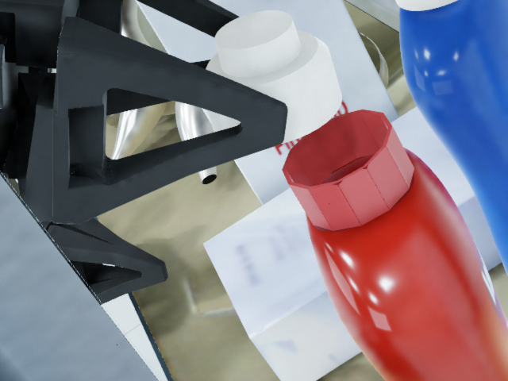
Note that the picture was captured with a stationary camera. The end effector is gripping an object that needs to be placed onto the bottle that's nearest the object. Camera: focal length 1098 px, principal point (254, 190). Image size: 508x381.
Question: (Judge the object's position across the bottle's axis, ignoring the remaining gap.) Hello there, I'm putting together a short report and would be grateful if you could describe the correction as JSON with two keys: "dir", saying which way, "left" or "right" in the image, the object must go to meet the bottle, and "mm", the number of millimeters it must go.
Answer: {"dir": "right", "mm": 11.4}

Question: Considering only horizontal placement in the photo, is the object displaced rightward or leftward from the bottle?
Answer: It's displaced leftward.

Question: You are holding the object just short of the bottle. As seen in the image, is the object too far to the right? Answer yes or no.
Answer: No

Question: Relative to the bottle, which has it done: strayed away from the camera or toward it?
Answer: away

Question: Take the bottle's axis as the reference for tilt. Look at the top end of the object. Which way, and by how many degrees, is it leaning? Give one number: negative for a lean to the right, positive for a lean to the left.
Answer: -12.4°
